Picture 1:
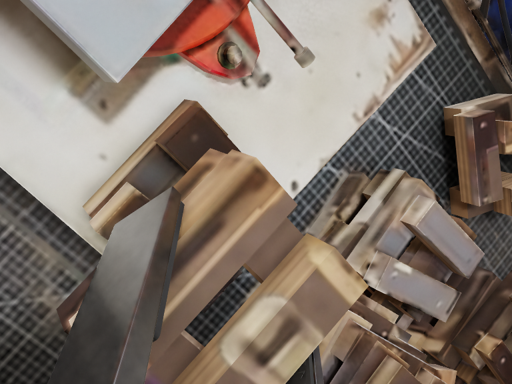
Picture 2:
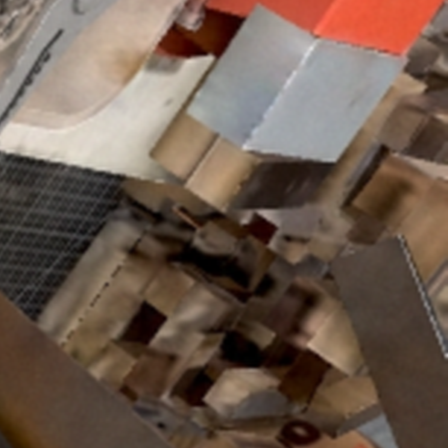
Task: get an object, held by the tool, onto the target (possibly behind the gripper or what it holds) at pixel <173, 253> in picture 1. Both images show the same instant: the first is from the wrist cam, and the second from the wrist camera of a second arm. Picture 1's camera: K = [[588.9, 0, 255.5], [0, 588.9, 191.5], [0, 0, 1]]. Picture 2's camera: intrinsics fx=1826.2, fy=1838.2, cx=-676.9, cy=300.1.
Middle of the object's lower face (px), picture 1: [196, 282]
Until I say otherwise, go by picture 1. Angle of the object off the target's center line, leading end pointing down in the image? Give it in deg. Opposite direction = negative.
-1
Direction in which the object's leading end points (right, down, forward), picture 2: [-0.51, -0.58, 0.63]
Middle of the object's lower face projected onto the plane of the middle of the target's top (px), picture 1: [167, 253]
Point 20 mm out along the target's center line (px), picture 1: [189, 268]
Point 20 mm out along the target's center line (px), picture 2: [327, 217]
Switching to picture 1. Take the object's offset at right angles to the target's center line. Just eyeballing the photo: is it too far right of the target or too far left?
It's too far left.
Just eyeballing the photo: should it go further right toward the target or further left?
It should go further right.
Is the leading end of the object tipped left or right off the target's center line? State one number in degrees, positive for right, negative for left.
-1
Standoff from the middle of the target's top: 35 mm
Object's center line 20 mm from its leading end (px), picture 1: [219, 303]
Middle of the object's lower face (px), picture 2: [358, 245]
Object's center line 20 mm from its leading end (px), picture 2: [409, 278]
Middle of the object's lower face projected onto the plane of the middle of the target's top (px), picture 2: [275, 190]
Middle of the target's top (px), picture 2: [280, 186]
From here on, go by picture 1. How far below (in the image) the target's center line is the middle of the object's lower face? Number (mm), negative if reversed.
0
